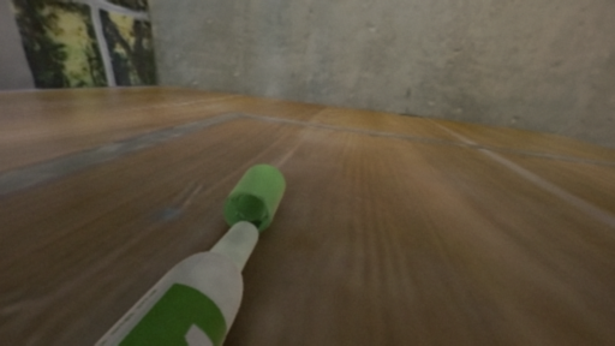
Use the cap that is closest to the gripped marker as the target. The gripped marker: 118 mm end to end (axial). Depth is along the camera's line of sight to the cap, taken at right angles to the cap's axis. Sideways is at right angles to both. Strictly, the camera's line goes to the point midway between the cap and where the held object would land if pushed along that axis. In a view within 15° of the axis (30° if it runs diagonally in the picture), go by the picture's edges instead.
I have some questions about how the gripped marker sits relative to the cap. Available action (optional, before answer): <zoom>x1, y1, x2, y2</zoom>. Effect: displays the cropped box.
<zoom>200, 160, 350, 310</zoom>
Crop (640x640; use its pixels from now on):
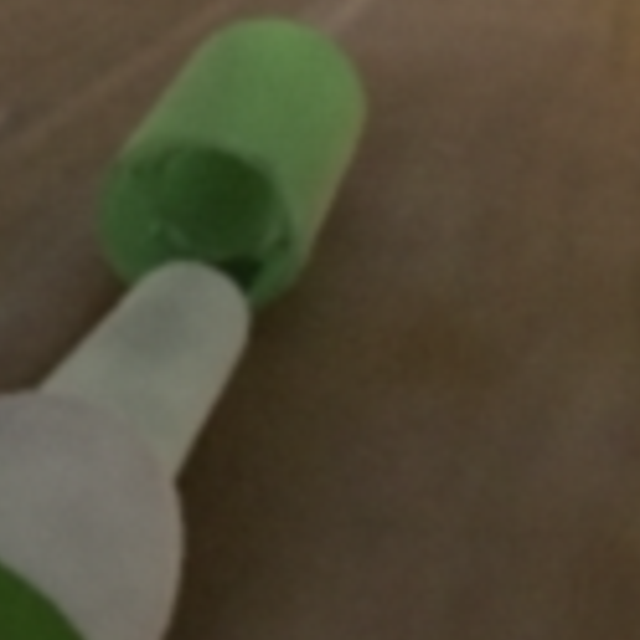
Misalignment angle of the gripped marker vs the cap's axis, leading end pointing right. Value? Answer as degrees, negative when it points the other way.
5
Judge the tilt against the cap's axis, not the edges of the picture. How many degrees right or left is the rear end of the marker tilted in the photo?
5° left.
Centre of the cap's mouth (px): (200, 229)
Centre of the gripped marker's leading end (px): (241, 263)
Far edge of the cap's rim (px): (163, 297)
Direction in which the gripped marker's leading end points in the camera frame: [0.16, -0.31, 0.94]
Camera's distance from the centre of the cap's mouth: 8.4 cm
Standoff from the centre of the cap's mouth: 0.0009 m
